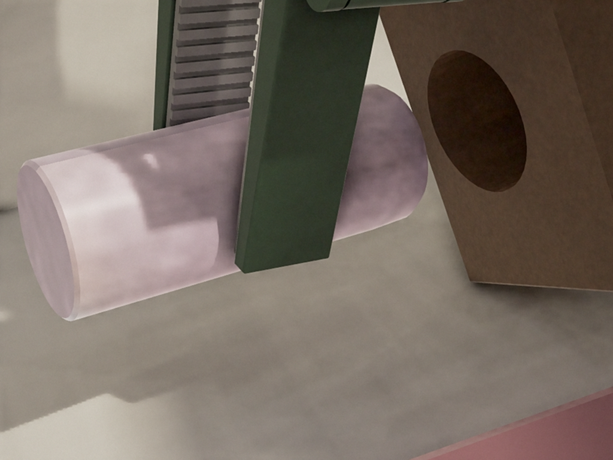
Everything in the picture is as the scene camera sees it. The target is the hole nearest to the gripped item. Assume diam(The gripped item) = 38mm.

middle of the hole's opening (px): [475, 122]
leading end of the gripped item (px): [392, 149]
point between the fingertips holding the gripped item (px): [237, 205]
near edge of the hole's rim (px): [516, 103]
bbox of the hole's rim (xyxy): [427, 50, 526, 192]
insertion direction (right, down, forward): [0.82, -0.38, 0.43]
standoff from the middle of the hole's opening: 18.7 mm
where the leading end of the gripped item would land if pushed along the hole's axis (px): [447, 124]

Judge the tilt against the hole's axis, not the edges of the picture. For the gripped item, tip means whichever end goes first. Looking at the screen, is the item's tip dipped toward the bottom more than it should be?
Yes

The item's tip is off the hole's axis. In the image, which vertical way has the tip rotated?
Down

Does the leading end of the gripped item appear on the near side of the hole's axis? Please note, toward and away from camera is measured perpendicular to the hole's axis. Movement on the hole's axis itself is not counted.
no
